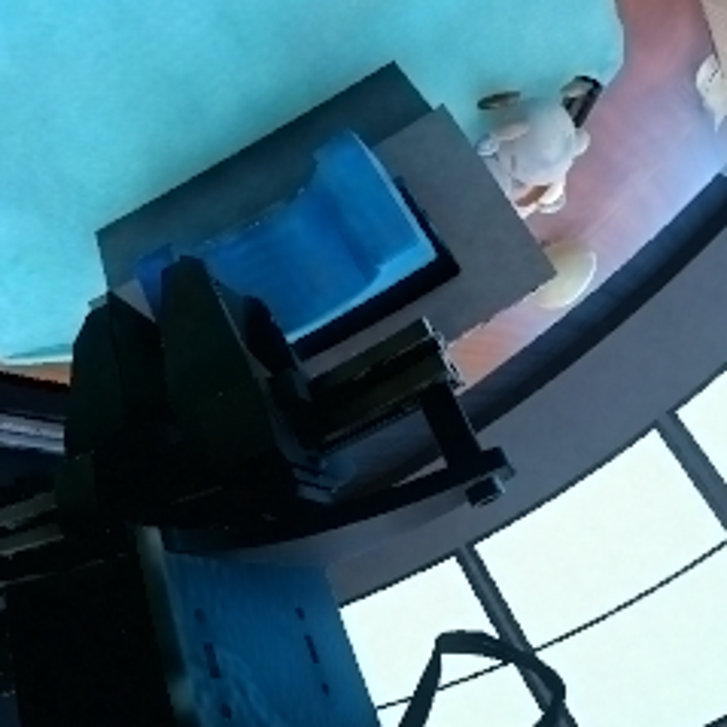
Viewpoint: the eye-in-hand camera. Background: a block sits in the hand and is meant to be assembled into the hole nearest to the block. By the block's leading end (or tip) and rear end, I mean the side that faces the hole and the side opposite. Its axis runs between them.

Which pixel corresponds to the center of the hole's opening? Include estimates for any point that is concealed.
(329, 282)
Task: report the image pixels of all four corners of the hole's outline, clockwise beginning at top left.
(203, 285), (401, 174), (463, 272), (252, 387)
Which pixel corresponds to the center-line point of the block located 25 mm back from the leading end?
(272, 257)
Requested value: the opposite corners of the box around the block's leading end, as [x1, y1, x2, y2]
[189, 160, 439, 372]
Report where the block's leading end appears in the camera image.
(307, 269)
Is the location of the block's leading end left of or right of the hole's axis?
Left
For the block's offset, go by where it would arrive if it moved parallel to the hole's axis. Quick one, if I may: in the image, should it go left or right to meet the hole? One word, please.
right
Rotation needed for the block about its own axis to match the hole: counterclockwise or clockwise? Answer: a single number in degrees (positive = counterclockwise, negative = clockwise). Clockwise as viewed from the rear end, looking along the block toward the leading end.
0
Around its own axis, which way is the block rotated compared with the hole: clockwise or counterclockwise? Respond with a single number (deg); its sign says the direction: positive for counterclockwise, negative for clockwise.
0
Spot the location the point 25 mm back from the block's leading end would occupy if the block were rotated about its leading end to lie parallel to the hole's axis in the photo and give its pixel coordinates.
(284, 254)
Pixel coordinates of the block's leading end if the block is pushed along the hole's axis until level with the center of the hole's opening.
(313, 273)
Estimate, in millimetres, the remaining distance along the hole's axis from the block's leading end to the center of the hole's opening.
Can't tell exactly from nearly end-on: probably 0 to 14 mm. A side view would help.
